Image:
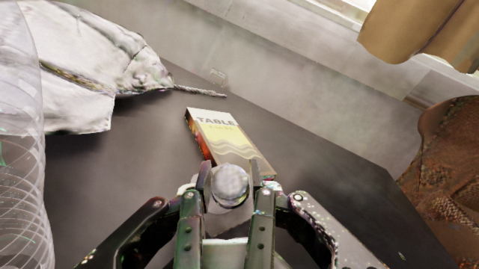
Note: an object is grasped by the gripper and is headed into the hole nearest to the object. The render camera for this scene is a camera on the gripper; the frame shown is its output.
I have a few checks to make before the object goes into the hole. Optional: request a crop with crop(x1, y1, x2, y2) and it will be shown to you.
crop(170, 160, 270, 260)
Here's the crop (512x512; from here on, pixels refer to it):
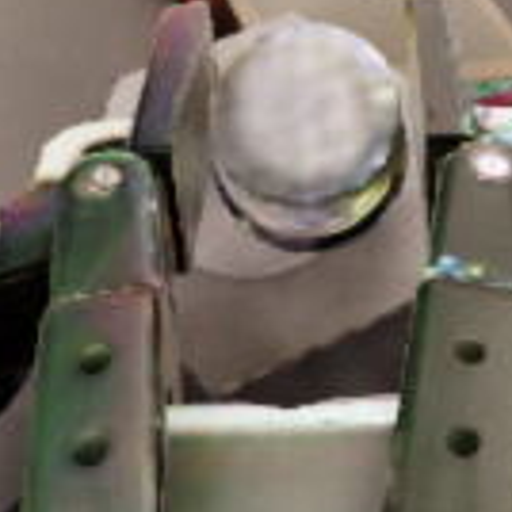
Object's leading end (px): [310, 154]
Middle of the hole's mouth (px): [258, 176]
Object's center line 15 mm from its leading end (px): [304, 116]
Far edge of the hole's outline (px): [240, 92]
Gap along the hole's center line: 9.1 mm
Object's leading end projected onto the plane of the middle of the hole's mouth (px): [315, 181]

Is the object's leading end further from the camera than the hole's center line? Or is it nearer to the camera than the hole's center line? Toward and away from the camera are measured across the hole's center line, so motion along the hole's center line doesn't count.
Nearer

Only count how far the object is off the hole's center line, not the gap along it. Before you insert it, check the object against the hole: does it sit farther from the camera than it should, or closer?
Closer

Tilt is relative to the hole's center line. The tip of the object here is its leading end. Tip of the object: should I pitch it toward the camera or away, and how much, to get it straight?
Toward, 8°

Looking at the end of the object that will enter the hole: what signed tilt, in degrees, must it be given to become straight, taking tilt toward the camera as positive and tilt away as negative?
8°
